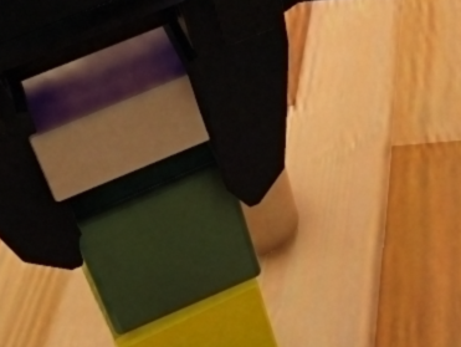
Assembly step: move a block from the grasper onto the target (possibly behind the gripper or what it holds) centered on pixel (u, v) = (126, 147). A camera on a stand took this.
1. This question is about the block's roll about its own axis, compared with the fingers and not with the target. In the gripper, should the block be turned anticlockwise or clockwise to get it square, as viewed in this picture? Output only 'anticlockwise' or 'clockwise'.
clockwise
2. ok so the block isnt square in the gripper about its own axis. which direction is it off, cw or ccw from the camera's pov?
ccw
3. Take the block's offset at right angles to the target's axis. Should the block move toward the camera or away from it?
away
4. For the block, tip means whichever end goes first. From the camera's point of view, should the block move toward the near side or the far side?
Toward the far side.
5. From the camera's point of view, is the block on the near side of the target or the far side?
The near side.
